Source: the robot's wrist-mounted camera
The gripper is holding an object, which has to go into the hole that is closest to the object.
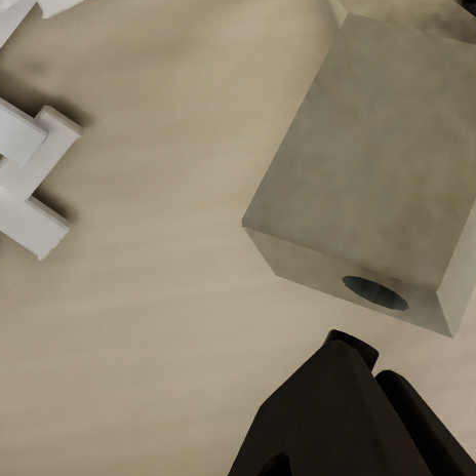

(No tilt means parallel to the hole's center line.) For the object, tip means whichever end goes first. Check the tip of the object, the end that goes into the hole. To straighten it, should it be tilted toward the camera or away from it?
Away from it
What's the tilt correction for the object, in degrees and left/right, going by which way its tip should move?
2° left
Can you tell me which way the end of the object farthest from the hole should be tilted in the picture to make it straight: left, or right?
Right
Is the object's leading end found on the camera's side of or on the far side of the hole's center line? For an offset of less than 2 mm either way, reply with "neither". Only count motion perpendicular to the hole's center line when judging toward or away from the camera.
far side
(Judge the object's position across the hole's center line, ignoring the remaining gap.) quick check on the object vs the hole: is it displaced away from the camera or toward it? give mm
away from the camera, 5 mm
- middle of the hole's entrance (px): [375, 293]
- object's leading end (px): [355, 341]
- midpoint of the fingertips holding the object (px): [333, 390]
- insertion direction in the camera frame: [0.38, -0.82, 0.43]
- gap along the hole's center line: 5 mm
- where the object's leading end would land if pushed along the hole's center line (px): [371, 302]
